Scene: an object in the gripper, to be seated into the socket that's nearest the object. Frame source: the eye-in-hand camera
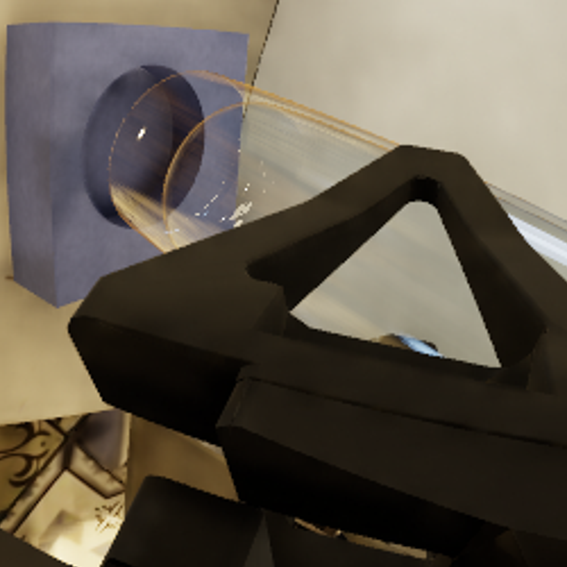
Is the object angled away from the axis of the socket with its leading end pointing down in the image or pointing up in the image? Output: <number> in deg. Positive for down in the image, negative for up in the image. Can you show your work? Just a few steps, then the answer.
Leading end at [179, 153]
50 mm back along its center line: [299, 221]
If it were straight, that would be at [316, 186]
The difference has a component of 38.3 px down in the image
At about 3.85 px/mm, that's 38.3 / 3.85 = 9.9 mm
Its back end leans asin(9.9 / 50) = 11° that way, so its leading end points up in the image
Answer: -11

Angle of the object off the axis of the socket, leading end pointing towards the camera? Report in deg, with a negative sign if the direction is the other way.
-3

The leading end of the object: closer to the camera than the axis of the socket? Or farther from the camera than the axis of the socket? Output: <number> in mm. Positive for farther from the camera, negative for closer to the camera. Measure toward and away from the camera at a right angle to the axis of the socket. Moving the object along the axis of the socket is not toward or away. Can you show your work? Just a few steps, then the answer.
Leading end at [179, 153], socket at [148, 148]
Gap along the axis ≈ 21.3 mm
Pushed straight in, it lands at [135, 143]
Its miss has a component of 14.0 px closer to the camera
Scale that way ≈ 2.14 px/mm
Offset = 14.0 / 2.14 = 6.5 mm
Answer: -6.5

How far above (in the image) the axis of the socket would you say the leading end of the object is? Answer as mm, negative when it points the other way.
+0.6

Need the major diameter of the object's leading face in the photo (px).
173 px

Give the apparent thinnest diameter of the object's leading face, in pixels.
123 px

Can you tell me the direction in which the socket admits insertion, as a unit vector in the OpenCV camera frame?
[-0.80, -0.26, 0.54]

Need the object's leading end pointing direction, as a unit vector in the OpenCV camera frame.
[-0.71, -0.45, 0.55]

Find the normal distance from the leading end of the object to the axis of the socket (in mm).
6.6 mm
